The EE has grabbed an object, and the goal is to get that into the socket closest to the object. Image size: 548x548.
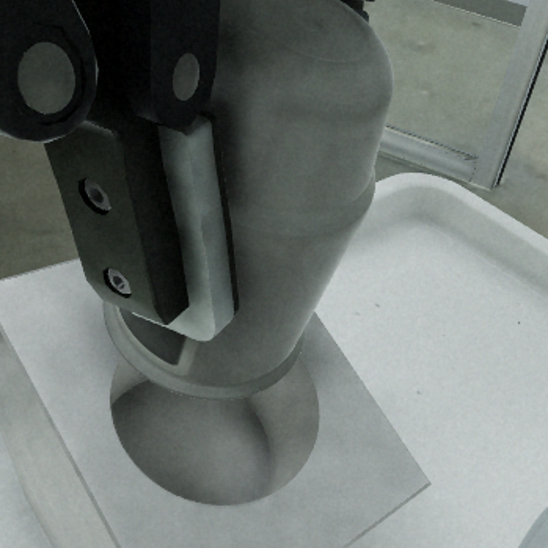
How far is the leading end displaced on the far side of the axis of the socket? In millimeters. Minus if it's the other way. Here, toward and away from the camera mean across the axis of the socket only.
12

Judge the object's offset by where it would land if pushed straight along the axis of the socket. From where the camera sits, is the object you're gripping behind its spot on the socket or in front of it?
Behind

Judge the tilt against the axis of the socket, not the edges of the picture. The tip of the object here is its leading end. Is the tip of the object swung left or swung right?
It's swung right.

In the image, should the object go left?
No

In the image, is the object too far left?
Yes

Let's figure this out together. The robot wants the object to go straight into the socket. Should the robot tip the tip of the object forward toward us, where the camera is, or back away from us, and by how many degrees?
Back away from us, 2 degrees.

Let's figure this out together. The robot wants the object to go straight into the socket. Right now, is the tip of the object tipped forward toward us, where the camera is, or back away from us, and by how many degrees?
Forward toward us, 2 degrees.
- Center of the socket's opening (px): (221, 399)
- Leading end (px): (207, 316)
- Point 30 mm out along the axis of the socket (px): (262, 337)
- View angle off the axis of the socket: 28 deg
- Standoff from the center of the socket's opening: 9 mm
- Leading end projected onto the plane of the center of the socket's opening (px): (198, 335)
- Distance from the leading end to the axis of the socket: 17 mm
